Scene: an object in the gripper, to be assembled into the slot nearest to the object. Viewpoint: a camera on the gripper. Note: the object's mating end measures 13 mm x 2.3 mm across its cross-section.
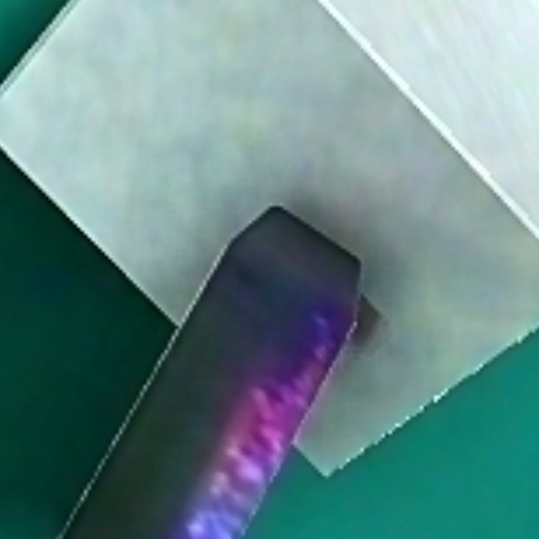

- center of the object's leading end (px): [313, 240]
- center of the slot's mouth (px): [319, 291]
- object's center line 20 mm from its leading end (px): [244, 365]
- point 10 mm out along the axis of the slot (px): [292, 345]
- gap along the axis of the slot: 1.1 mm
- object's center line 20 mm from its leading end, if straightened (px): [253, 352]
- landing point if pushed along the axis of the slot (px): [316, 235]
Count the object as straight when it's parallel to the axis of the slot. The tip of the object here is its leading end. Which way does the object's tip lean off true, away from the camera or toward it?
Toward
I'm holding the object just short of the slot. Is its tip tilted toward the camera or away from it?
Toward the camera.
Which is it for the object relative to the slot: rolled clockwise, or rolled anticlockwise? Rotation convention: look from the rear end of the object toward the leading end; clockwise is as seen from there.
anticlockwise
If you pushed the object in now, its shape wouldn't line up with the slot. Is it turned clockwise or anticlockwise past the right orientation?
It's turned anticlockwise past it.
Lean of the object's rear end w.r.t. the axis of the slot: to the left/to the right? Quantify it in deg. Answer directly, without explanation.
0°
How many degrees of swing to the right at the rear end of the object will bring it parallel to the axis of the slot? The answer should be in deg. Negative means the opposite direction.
0
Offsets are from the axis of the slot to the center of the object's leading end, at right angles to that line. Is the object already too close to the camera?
Yes
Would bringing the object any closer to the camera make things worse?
Yes
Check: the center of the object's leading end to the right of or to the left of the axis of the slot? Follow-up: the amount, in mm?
left, 2.6 mm
